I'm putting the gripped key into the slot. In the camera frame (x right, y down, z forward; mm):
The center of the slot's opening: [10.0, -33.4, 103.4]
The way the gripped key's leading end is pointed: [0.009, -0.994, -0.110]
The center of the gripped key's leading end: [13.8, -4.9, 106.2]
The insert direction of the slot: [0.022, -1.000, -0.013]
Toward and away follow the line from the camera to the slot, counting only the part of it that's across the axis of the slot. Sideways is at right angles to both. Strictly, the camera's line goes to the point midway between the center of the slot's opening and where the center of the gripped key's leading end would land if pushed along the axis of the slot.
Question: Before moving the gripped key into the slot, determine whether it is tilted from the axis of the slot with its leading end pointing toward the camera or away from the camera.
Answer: toward
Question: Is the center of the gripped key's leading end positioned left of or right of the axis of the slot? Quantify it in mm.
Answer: right, 4.2 mm
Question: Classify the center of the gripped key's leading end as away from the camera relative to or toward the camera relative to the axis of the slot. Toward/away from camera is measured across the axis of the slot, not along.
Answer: away
